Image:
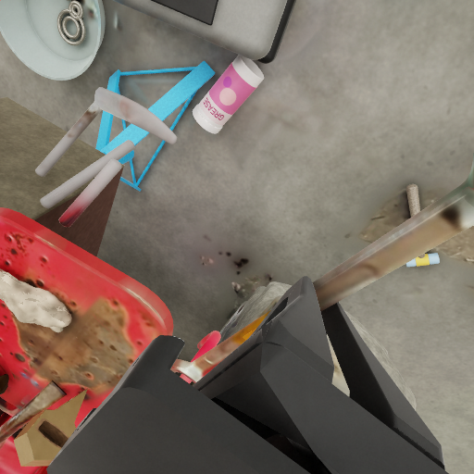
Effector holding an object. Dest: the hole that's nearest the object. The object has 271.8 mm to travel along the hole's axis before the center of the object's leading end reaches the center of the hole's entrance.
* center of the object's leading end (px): (181, 380)
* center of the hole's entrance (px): (53, 434)
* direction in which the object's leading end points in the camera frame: [-0.45, 0.50, 0.74]
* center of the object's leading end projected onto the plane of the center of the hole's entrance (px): (50, 443)
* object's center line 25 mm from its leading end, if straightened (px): (200, 370)
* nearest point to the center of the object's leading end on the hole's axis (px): (182, 367)
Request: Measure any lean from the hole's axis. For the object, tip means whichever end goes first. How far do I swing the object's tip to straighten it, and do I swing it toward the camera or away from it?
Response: 18°, toward the camera
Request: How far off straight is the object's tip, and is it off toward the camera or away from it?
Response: 18°, away from the camera
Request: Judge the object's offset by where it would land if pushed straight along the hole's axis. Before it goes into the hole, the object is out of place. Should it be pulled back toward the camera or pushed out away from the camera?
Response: Pushed out
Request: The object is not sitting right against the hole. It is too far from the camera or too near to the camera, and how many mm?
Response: Too near to the camera, by 6 mm.
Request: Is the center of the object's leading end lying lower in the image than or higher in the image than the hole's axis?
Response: lower
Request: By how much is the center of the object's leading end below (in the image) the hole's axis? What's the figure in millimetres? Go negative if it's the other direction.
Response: 8
